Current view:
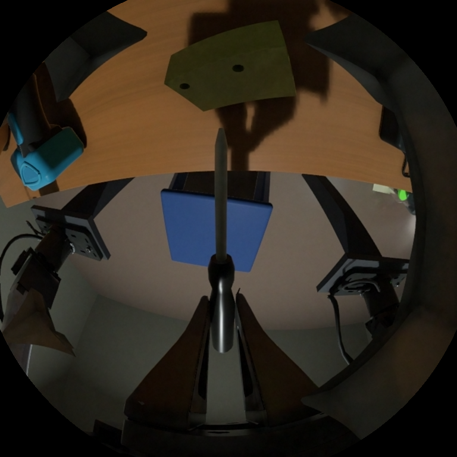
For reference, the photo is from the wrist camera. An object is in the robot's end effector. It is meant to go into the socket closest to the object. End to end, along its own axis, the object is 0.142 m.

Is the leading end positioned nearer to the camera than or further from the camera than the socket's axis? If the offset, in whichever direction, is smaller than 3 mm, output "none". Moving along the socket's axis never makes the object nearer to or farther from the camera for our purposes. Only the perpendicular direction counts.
none
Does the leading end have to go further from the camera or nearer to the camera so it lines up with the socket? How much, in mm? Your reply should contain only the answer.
0.2 mm nearer
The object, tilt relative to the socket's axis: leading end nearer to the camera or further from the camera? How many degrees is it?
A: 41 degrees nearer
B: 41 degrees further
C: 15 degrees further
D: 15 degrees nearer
D
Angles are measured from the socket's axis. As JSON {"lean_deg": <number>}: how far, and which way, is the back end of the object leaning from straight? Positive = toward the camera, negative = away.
{"lean_deg": -15}
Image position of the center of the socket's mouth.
[238, 68]
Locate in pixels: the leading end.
[221, 128]
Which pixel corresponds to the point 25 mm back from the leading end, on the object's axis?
[220, 191]
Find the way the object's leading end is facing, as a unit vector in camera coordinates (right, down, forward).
[0.01, -0.92, -0.39]
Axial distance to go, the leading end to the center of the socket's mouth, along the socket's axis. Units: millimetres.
33.5 mm
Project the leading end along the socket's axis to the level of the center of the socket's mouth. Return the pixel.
[223, 68]
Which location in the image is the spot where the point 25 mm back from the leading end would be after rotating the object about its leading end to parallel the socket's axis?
[220, 192]
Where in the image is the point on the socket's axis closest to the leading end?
[239, 128]
